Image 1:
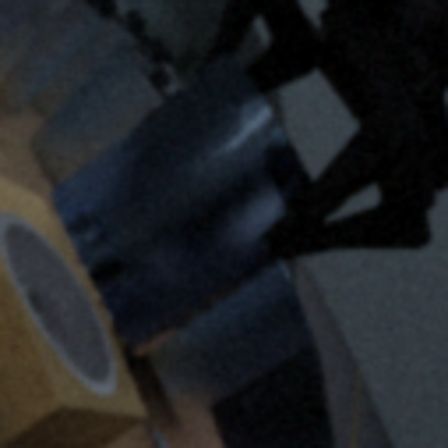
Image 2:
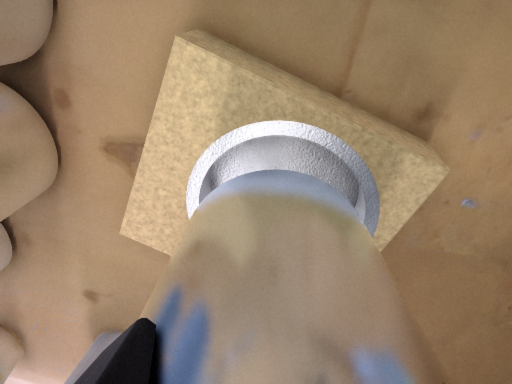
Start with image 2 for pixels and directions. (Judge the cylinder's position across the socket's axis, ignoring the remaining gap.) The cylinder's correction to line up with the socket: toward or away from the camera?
Toward
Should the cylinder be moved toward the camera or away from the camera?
toward the camera
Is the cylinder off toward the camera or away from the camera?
away from the camera
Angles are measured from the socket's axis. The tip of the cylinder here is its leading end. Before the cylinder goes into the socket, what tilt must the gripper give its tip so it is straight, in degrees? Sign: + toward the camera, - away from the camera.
+8°
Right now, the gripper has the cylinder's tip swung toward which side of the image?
Left
